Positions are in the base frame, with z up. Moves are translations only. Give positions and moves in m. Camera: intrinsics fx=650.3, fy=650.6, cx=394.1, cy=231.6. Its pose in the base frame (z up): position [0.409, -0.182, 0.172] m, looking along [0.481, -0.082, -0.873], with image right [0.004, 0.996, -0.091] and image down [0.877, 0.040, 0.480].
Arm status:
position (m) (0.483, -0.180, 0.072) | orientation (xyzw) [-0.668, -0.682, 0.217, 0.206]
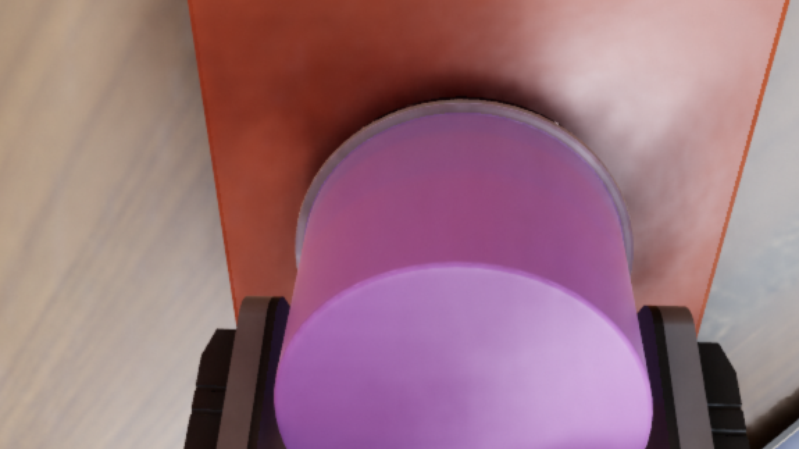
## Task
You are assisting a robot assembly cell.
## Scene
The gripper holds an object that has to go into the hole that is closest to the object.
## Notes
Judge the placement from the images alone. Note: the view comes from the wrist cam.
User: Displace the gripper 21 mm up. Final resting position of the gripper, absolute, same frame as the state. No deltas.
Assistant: (0.483, -0.180, 0.093)
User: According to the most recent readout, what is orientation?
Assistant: [-0.668, -0.682, 0.217, 0.206]
